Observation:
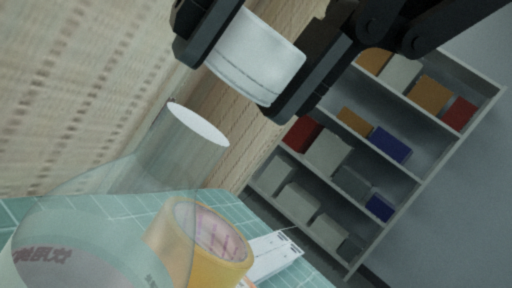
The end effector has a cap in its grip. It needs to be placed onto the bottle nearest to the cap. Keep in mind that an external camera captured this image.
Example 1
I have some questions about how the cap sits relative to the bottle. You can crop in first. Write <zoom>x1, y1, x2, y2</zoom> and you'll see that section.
<zoom>90, 0, 300, 210</zoom>
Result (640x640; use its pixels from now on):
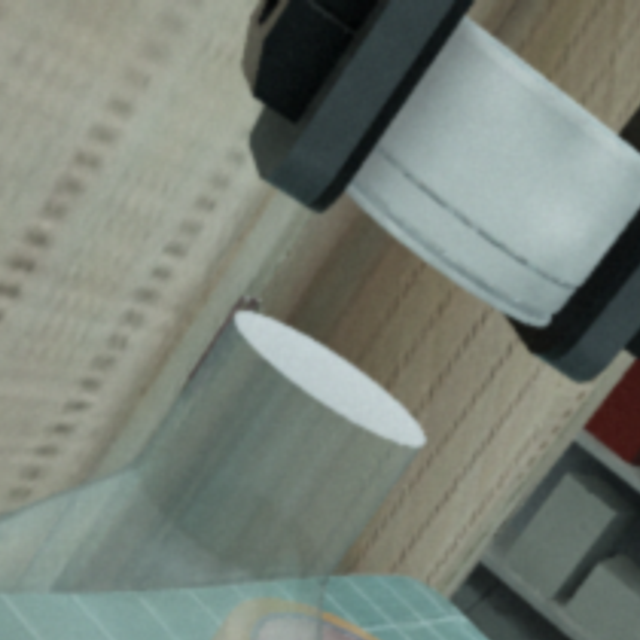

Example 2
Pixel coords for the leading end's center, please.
(437, 241)

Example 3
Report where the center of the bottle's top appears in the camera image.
(332, 377)

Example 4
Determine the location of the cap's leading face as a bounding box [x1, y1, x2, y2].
[322, 156, 546, 327]

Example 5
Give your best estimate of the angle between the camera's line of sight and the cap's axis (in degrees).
81°

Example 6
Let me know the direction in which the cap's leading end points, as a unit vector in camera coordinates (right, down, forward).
[-0.60, 0.76, 0.24]

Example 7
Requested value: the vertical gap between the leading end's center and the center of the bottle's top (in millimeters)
19.9 mm

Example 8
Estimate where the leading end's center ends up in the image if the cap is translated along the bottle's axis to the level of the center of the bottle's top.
(337, 384)

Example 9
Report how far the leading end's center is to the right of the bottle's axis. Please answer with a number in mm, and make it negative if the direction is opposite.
0.9

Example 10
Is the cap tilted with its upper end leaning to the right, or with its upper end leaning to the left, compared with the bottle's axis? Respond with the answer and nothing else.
Right

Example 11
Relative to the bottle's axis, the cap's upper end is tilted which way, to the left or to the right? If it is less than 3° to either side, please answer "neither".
neither

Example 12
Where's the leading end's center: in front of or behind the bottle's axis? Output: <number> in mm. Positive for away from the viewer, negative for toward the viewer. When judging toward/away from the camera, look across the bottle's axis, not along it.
-1.4

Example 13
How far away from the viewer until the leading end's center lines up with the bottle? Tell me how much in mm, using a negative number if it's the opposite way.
1.4

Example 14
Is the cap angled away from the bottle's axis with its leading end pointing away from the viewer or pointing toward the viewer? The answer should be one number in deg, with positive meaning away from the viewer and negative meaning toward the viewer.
4

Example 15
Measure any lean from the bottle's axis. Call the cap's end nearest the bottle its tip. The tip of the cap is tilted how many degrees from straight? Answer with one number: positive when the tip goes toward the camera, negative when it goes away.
-4°
